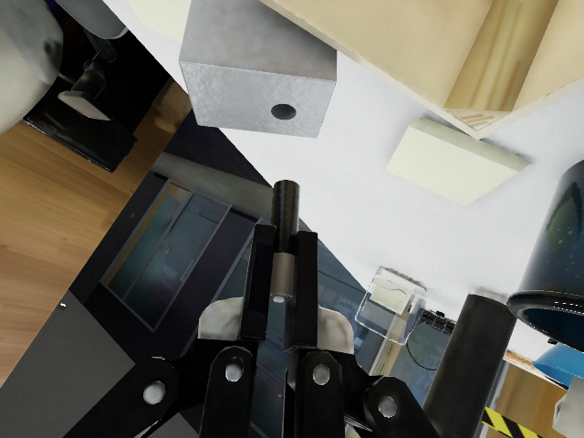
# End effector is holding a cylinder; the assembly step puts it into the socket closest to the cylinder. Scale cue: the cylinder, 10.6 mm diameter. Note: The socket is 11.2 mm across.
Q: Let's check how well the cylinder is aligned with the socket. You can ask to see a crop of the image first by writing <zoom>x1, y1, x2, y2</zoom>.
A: <zoom>130, 30, 430, 330</zoom>
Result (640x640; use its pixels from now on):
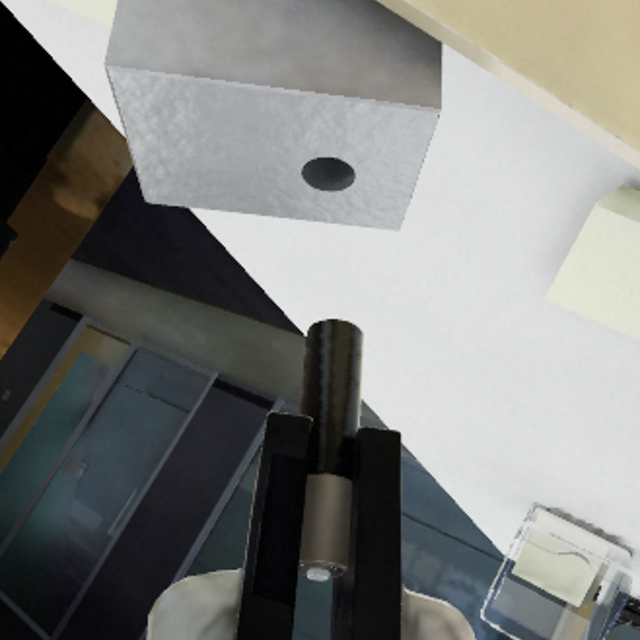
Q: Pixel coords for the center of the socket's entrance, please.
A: (328, 174)
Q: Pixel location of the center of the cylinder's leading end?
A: (335, 334)
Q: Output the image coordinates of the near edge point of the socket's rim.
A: (329, 157)
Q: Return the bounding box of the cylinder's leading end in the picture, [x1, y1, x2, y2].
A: [307, 317, 364, 349]
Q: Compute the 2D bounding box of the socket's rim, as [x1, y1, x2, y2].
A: [301, 156, 355, 191]
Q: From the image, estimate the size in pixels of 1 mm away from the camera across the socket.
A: 3.1
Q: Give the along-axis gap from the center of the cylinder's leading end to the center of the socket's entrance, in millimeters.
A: 37.5 mm
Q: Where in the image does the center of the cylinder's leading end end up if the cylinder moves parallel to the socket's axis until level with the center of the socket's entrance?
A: (346, 165)
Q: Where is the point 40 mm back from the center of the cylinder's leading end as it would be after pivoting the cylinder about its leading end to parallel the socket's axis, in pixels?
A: (320, 554)
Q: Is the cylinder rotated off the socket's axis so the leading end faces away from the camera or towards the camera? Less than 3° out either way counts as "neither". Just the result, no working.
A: away
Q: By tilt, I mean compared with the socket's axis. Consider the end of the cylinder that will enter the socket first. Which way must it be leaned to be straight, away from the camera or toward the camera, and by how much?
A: Toward the camera, 8°
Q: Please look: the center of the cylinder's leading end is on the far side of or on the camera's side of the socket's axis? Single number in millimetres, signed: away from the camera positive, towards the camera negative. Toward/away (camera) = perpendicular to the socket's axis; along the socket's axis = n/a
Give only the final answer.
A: -3.7
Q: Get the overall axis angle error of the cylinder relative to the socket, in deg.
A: 8°
